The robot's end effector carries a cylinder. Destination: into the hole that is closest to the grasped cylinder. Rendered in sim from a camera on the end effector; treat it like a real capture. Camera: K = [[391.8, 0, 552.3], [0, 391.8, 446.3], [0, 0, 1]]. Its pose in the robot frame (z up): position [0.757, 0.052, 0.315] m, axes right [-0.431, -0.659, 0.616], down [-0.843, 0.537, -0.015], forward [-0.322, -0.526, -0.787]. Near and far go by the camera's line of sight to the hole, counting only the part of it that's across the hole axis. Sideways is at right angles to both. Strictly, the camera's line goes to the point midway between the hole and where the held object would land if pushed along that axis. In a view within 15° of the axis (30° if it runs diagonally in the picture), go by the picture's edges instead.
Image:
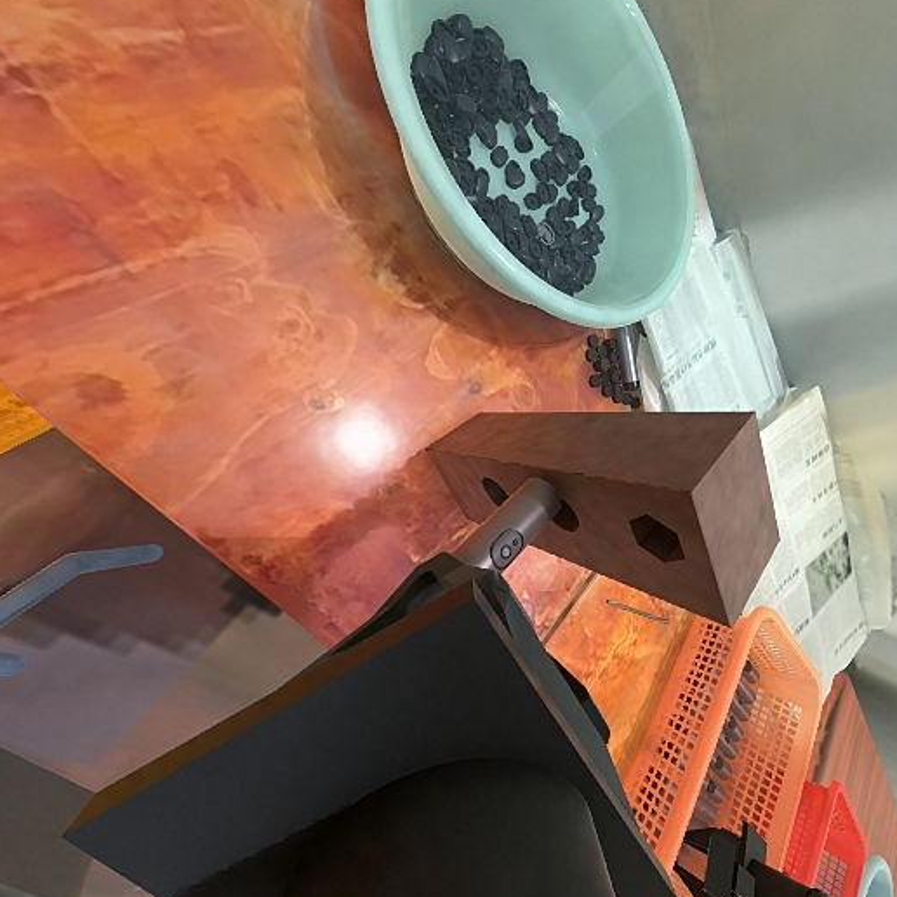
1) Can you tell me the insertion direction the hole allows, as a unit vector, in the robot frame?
[0.00, -1.00, 0.00]
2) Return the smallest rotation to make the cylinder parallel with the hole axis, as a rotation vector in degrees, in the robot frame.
[-7, 0, 0]
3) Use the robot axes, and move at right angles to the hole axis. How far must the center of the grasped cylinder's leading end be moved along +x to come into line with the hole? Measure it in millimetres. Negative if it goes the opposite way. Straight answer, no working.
-15.3
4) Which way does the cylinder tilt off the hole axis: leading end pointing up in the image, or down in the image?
Up
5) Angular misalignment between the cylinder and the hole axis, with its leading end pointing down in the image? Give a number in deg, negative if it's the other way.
-3
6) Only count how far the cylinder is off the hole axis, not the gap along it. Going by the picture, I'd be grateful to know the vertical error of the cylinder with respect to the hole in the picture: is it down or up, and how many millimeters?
Up, 11.9 mm
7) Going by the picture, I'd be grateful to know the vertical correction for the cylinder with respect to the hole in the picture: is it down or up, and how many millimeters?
Down, 11.9 mm
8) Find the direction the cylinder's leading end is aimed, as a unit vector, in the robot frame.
[0.00, -0.99, -0.12]
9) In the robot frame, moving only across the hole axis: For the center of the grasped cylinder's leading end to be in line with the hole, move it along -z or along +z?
-z
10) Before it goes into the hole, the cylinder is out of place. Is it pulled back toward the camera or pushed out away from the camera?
Pulled back
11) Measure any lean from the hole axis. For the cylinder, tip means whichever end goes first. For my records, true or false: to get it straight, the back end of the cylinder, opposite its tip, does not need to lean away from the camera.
False
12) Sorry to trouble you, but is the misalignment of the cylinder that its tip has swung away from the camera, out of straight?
Yes
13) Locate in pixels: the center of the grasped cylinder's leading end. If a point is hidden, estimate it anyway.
[543, 495]
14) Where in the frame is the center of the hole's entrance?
[558, 511]
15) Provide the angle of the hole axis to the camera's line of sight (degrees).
64 deg
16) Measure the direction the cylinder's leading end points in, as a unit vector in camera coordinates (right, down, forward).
[0.58, -0.53, 0.62]
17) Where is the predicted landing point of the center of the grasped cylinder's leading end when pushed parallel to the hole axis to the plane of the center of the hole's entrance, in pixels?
[549, 489]
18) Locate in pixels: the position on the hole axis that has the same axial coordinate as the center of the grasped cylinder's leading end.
[552, 517]
